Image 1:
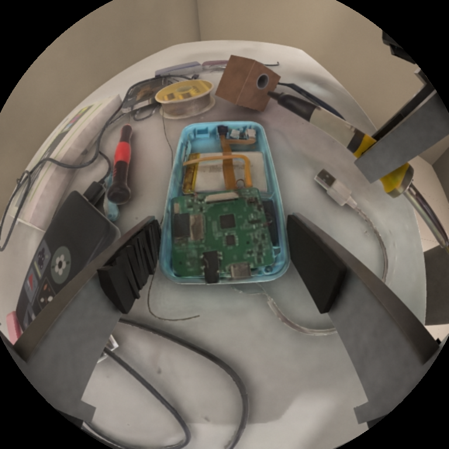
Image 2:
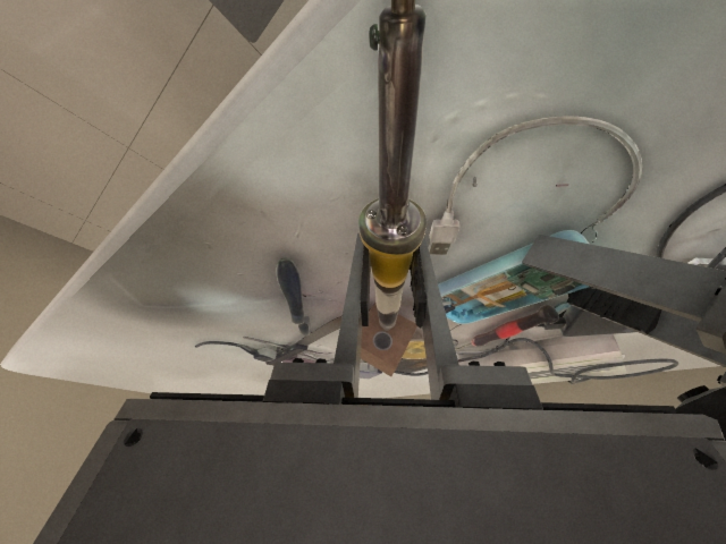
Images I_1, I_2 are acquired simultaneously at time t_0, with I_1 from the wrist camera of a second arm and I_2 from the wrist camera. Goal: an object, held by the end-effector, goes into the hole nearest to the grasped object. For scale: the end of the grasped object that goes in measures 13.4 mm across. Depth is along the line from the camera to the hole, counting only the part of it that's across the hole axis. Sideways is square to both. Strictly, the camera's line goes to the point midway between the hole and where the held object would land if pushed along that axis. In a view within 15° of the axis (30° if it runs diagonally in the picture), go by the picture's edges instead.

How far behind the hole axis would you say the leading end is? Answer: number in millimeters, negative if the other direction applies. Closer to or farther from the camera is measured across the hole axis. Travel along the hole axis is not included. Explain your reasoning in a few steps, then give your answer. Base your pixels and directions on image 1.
Image 1: leading end at (269,93), hole at (262,81)
Image 2: leading end at (387,327), hole at (382,340)
Let g be the gap along the axis, d the offset away from image 1's camera, and s the offset downward in image 1
s ≈ 8.4 mm
In image 1 it looks 9.0 mm out along the axis: 0.79 g + 0.61 d - 0.02 s = 9.0
In image 2 it looks -0.2 mm across the axis (right is positive): -0.99 d + 0.12 s = -0.2
Solving: g = 10.7 mm, d = 1.2 mm
=> 1.2

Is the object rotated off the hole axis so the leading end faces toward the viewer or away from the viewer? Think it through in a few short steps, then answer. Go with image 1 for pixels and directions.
If it were straight, the object would be seen about 56° from end-on
It's seen about 61° from end-on
Its back end leans 61 - 56 = 5° away from the viewer, so its leading end points toward the viewer
=> toward

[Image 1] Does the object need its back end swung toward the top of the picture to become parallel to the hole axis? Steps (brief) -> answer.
Leading end at (269,93)
50 mm back along its center line: (320,117)
If it were straight, that would be at (317,119)
The difference has a component of 3.2 px toward the top of the picture
At about 1.16 px/mm, that's 3.2 / 1.16 = 2.8 mm
Its back end leans asin(2.8 / 50) = 3° that way, so its leading end points toward the bottom of the picture
=> no
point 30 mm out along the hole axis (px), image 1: (290,93)
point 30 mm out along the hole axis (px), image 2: (387,327)
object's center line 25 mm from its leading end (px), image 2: (387,315)
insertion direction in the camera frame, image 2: [-0.06, 0.54, 0.84]
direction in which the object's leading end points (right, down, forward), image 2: [0.05, 0.54, 0.84]
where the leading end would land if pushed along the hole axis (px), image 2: (385,331)
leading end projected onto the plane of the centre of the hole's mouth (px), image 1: (260,89)

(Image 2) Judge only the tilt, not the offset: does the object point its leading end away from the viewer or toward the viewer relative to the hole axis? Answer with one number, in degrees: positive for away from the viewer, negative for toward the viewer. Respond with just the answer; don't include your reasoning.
2
